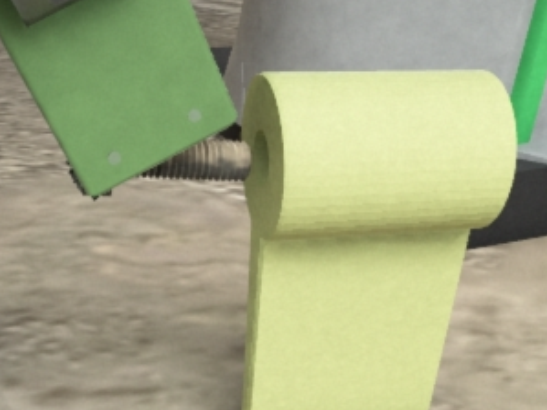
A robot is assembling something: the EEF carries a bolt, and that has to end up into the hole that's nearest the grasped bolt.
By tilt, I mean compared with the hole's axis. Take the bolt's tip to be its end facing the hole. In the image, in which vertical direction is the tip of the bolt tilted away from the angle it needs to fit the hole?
Down
